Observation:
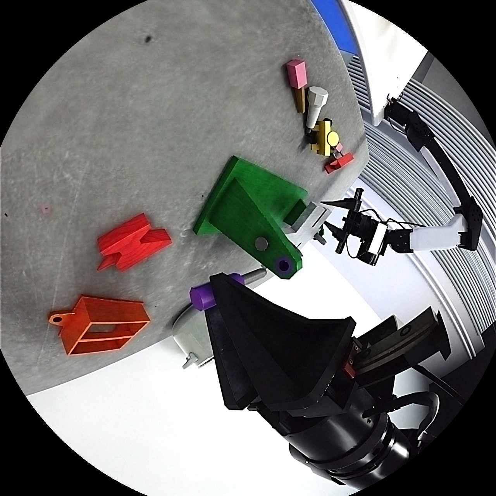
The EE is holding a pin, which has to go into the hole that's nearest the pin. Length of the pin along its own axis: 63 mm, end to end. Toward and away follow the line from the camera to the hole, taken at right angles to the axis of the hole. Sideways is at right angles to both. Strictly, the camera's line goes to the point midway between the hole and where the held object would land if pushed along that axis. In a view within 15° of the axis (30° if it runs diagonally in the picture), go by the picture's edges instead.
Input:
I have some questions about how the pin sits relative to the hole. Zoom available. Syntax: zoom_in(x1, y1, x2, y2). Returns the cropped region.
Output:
zoom_in(220, 230, 320, 330)
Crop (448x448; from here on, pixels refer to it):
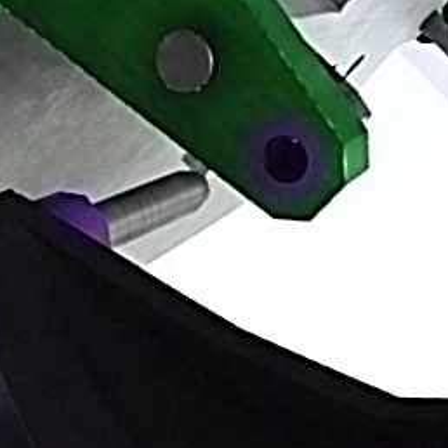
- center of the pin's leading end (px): (197, 186)
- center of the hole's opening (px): (285, 159)
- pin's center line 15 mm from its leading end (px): (141, 210)
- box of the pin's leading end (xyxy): [183, 168, 212, 204]
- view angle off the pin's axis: 42 degrees
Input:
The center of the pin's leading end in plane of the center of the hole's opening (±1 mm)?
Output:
no
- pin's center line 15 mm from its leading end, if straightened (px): (150, 208)
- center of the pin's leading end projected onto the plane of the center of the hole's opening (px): (273, 151)
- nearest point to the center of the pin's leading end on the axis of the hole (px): (211, 196)
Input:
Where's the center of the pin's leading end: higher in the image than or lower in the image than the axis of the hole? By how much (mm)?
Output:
3 mm higher
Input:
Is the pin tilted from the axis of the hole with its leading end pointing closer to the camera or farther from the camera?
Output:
closer
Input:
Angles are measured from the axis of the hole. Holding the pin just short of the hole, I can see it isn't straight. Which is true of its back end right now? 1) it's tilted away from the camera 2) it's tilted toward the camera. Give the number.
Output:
1
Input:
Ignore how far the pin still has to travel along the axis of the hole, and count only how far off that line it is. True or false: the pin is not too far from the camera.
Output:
False
